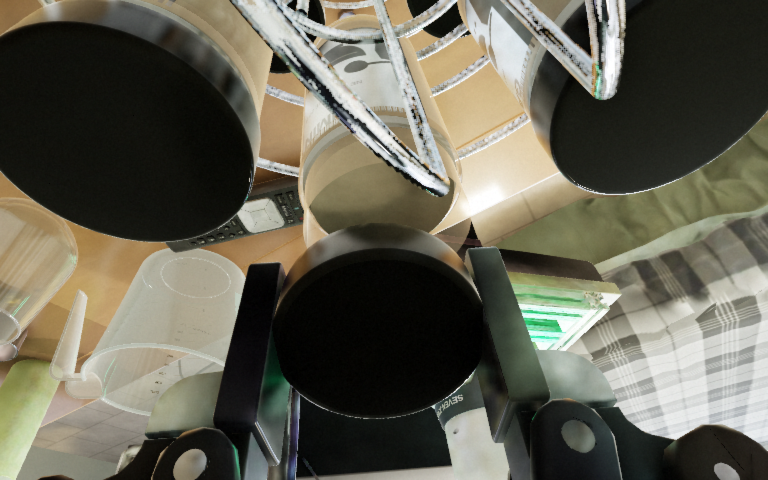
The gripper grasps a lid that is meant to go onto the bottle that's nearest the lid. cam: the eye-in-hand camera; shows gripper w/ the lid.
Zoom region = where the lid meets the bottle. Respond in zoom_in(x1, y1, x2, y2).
zoom_in(150, 0, 580, 430)
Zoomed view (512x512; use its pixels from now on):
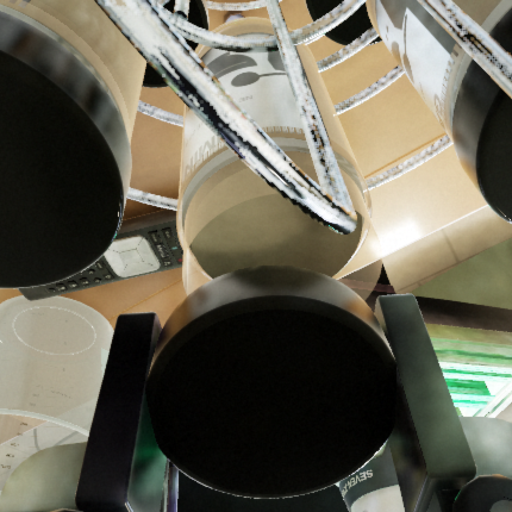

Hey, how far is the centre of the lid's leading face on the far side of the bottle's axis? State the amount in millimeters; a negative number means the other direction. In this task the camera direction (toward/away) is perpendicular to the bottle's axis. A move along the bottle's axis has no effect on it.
+11.6

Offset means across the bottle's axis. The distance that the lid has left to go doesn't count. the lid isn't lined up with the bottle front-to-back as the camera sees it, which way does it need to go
forward, toward the camera

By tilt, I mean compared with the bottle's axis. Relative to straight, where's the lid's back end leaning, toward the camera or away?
It's leaning toward the camera.

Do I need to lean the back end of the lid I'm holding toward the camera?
No.
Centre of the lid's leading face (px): (271, 368)
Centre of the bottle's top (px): (277, 238)
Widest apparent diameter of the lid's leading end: 232 px
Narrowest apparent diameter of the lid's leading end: 188 px
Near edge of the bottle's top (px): (269, 162)
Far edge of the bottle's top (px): (284, 296)
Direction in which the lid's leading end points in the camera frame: [-0.06, -0.46, 0.89]
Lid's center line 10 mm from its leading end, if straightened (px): (277, 414)
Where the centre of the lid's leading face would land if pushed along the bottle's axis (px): (261, 278)
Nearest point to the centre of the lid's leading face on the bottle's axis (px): (292, 328)
